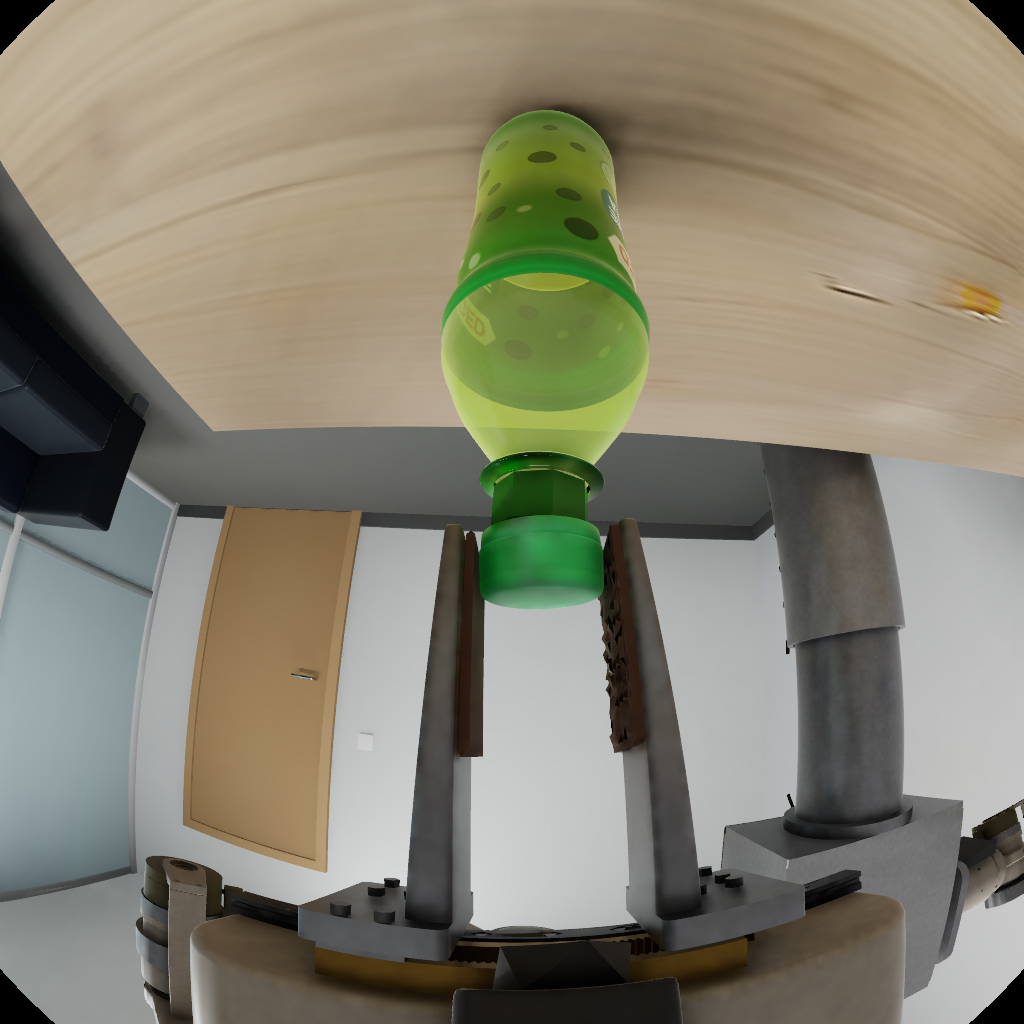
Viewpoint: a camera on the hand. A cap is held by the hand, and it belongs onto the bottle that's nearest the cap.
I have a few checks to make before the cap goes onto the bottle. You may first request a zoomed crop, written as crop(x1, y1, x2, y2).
crop(450, 460, 640, 650)
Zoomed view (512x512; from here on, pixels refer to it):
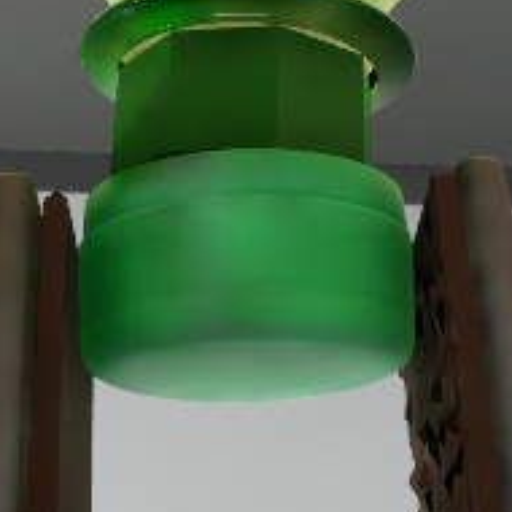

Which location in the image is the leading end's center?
(243, 209)

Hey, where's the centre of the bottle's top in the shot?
(244, 197)

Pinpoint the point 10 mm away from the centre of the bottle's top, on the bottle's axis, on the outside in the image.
(240, 301)

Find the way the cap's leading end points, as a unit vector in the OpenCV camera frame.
[-0.01, -0.92, 0.39]

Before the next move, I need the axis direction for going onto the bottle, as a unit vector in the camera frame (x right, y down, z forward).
[0.05, -0.92, 0.39]

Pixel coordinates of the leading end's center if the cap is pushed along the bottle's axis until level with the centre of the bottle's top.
(244, 195)

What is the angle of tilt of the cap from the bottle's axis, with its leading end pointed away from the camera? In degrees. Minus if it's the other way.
0

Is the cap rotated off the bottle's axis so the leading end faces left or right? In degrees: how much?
Left, 4°

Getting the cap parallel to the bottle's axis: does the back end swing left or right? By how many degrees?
Left, 4°
